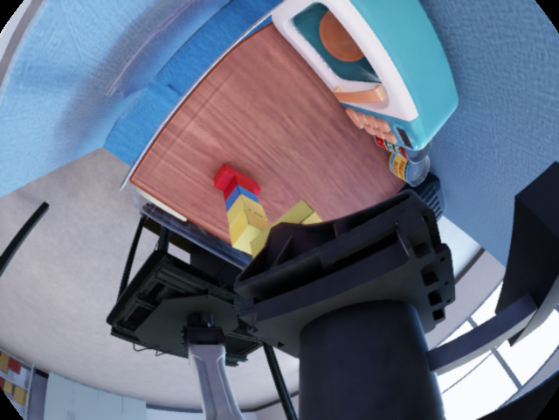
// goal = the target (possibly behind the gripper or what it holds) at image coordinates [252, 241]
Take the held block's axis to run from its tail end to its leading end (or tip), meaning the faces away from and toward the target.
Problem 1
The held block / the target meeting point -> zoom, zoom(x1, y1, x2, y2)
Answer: zoom(200, 140, 380, 320)
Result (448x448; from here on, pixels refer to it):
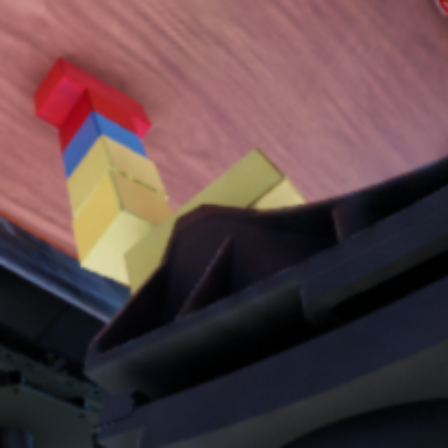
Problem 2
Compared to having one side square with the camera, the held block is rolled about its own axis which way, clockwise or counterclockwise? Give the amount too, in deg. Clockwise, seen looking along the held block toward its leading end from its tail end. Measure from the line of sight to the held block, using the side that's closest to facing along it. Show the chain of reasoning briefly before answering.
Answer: Across its leading end, its midline runs from [147, 278] to [279, 174]
Square to the camera, that would run from [137, 266] to [287, 187]
So it's rolled about 12° counterclockwise
=> Counterclockwise, 12°
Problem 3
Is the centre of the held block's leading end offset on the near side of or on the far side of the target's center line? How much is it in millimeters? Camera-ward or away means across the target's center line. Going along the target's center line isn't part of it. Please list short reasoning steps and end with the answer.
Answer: Leading end at [212, 227], target at [131, 252]
Gap along the axis ≈ 10.9 mm
Pushed straight on, it lands at [203, 210]
Its miss has a component of 12.2 px to the near side
Scale that way ≈ 2.03 px/mm
Offset = 12.2 / 2.03 = 6.0 mm
=> Near side, 6.0 mm
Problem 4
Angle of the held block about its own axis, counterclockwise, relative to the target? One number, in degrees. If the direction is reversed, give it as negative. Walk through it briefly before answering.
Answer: Across its leading end, its midline runs from [147, 278] to [279, 174]
Matched to the target, that would run from [165, 291] to [262, 158]
So it's rolled about 17° clockwise
=> -17
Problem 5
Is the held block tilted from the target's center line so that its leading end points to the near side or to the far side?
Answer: Far side
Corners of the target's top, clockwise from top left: [121, 209], [184, 237], [141, 290], [78, 268]
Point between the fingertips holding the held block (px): [218, 240]
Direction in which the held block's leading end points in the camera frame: [-0.22, -0.37, 0.90]
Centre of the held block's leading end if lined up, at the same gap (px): [137, 271]
